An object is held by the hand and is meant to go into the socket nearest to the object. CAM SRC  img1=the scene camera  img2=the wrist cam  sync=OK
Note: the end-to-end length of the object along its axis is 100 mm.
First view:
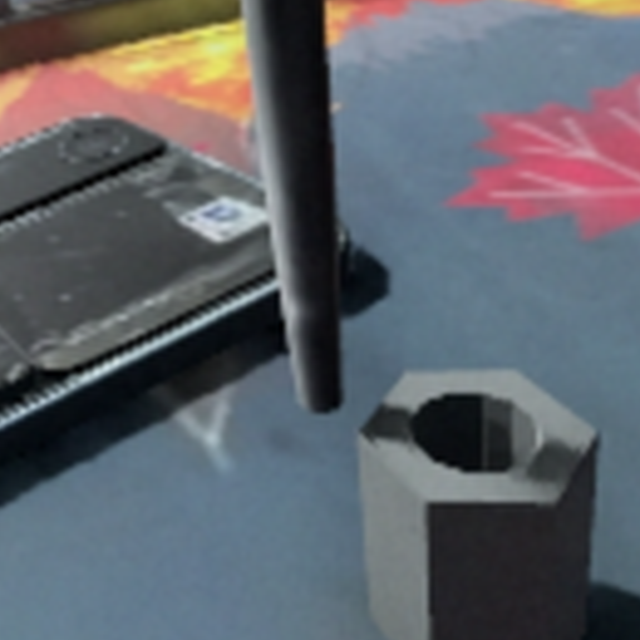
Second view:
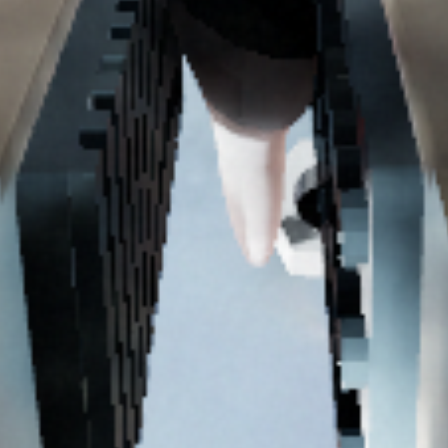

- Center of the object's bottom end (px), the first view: (320, 399)
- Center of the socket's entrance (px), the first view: (473, 431)
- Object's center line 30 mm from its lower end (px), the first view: (288, 62)
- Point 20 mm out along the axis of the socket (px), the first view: (472, 204)
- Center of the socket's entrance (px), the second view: (329, 196)
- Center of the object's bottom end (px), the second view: (258, 251)
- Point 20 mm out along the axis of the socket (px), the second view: (334, 162)
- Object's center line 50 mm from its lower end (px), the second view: (252, 169)
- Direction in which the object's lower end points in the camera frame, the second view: [0.00, 0.37, 0.93]
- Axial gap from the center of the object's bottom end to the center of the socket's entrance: 1 mm
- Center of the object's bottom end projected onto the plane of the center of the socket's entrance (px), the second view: (258, 252)
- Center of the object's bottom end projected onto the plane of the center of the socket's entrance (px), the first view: (321, 404)
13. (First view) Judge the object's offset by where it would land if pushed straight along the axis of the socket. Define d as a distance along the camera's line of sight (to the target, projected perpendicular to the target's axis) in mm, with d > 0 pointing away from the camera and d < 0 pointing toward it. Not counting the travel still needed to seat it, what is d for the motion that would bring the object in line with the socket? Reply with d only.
-3
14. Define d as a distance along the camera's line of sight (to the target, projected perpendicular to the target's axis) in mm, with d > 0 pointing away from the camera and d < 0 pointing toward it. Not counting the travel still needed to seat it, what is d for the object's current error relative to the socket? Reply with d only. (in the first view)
3
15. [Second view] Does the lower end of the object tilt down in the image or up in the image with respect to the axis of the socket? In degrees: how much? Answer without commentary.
Up, 0.3 degrees
